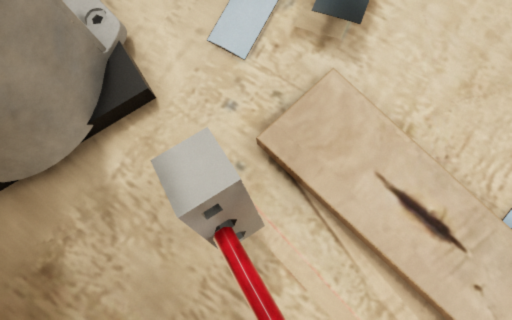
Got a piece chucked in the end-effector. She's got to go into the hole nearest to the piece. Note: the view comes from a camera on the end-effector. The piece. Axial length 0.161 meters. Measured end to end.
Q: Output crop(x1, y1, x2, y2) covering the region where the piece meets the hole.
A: crop(170, 200, 270, 300)
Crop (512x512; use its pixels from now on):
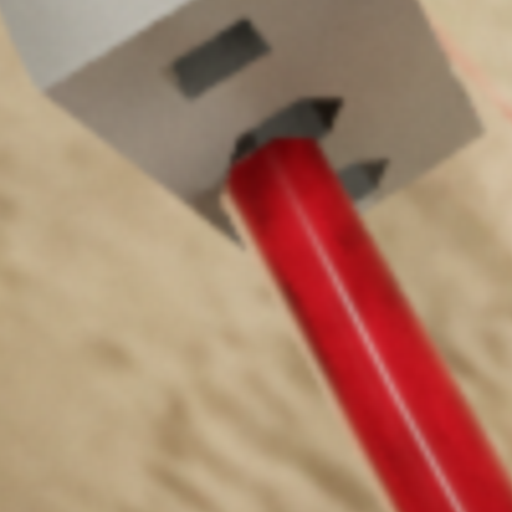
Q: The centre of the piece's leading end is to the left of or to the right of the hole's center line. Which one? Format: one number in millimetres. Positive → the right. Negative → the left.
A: -3
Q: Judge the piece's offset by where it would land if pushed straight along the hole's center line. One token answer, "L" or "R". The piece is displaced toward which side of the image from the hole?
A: L
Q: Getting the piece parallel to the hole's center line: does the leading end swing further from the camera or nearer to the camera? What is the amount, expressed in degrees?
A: Further, 1°
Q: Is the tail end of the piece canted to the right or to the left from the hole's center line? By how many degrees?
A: 0°
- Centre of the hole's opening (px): (285, 135)
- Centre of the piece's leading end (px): (263, 160)
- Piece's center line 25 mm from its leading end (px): (404, 416)
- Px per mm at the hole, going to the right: 11.6
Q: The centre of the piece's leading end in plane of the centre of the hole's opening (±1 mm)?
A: Yes
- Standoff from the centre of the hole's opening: 0 mm
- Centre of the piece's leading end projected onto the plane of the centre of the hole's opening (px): (261, 157)
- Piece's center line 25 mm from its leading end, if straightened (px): (401, 417)
